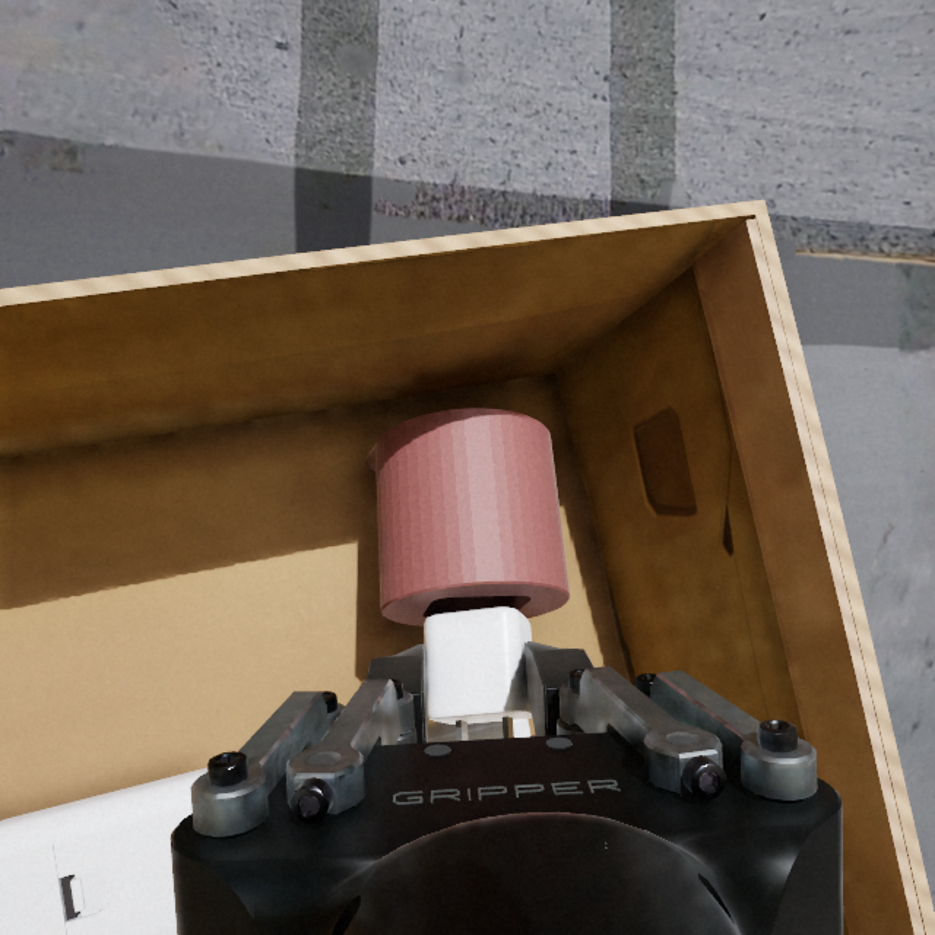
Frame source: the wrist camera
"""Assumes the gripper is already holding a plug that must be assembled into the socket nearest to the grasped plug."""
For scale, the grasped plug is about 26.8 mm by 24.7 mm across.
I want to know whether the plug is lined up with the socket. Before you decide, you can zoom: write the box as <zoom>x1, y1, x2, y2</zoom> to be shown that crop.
<zoom>340, 570, 570, 800</zoom>
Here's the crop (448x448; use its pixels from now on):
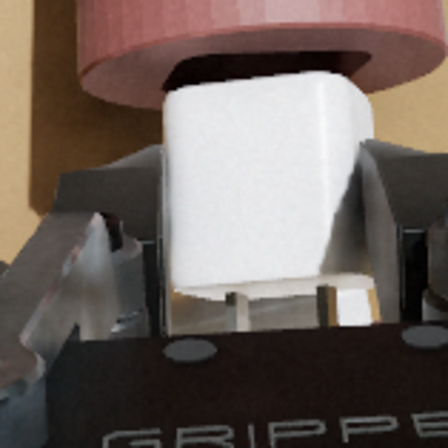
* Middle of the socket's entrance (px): [264, 73]
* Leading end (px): [268, 91]
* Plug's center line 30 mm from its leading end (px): [282, 308]
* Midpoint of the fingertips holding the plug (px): [258, 157]
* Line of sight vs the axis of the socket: 77.6°
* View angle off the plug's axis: 78.8°
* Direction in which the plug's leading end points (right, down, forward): [-0.06, -0.93, 0.37]
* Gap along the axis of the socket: 4 mm
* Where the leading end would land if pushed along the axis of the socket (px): [266, 65]
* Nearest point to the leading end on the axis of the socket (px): [266, 98]

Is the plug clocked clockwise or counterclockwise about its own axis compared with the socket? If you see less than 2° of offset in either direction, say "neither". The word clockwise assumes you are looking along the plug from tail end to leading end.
Counterclockwise

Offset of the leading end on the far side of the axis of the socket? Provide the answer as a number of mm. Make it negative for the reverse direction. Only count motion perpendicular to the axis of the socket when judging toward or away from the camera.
-5

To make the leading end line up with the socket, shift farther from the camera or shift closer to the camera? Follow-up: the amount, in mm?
Farther, 5 mm

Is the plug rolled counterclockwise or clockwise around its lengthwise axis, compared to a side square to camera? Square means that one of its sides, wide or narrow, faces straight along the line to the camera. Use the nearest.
Counterclockwise

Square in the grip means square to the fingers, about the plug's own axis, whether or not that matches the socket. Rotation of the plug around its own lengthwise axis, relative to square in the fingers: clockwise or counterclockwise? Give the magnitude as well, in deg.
Counterclockwise, 16.5°
